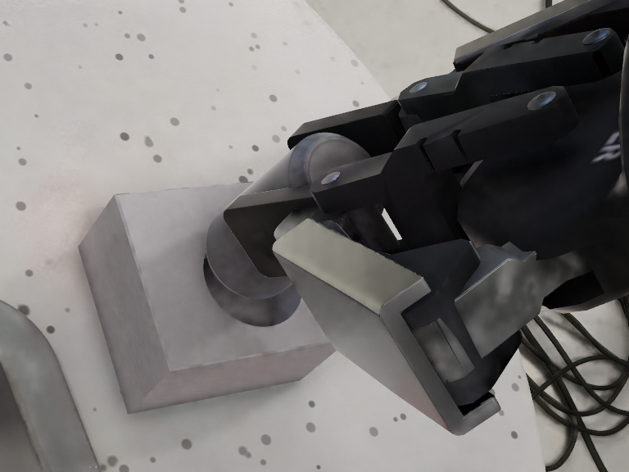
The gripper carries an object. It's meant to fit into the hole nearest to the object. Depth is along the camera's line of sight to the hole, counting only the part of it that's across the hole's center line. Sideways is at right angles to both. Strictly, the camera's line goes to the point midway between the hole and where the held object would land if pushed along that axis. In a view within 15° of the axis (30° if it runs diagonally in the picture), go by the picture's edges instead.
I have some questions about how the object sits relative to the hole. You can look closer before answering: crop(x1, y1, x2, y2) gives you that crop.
crop(100, 130, 330, 360)
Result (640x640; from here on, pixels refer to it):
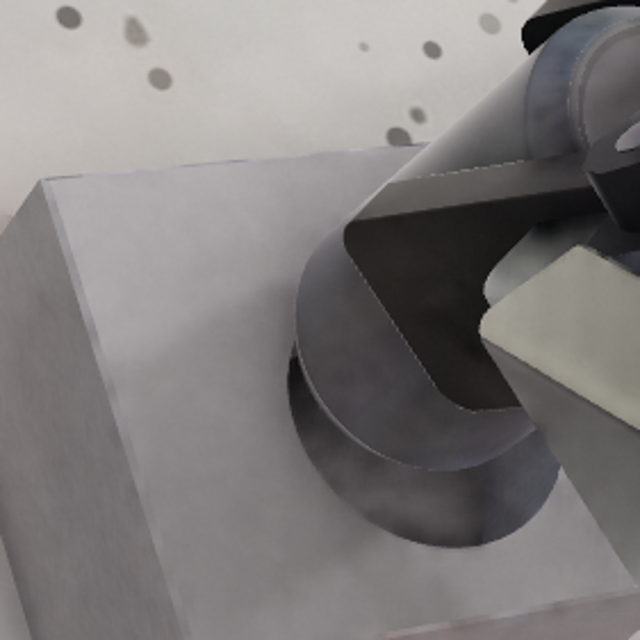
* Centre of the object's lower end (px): x=402, y=353
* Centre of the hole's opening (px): x=427, y=408
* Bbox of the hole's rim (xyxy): [288, 274, 562, 547]
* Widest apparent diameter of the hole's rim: 303 px
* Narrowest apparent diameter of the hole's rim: 243 px
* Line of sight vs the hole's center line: 36 degrees
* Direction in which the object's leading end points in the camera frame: [-0.49, 0.37, 0.79]
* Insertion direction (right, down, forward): [-0.45, 0.45, 0.77]
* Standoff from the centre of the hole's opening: 3 mm
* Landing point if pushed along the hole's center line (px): x=391, y=365
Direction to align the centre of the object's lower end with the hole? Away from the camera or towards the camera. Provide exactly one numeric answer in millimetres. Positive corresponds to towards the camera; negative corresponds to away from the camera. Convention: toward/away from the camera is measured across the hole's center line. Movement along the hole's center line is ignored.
1
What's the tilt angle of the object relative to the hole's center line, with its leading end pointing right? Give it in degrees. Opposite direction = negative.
-5
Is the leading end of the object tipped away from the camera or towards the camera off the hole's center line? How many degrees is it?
Away, 2 degrees
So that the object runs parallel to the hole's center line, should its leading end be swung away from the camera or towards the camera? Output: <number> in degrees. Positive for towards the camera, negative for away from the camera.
2
